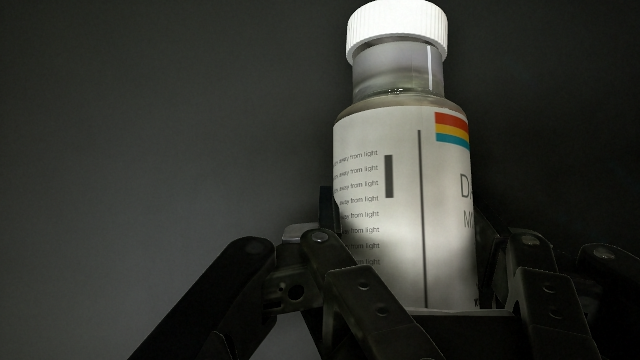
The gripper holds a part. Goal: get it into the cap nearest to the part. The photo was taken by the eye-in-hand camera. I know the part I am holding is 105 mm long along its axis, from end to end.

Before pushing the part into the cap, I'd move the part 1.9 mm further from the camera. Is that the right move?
Not yet. Swing the part's rear end 3 deg to the left, pivoting on its leading end. Then make that move, and push it straight in.
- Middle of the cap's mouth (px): (395, 57)
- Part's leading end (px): (396, 63)
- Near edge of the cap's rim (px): (396, 35)
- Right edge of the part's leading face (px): (441, 60)
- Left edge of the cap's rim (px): (351, 58)
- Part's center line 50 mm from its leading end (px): (400, 188)
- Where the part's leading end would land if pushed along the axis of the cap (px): (396, 55)
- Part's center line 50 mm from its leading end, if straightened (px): (392, 188)
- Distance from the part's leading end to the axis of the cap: 1.9 mm
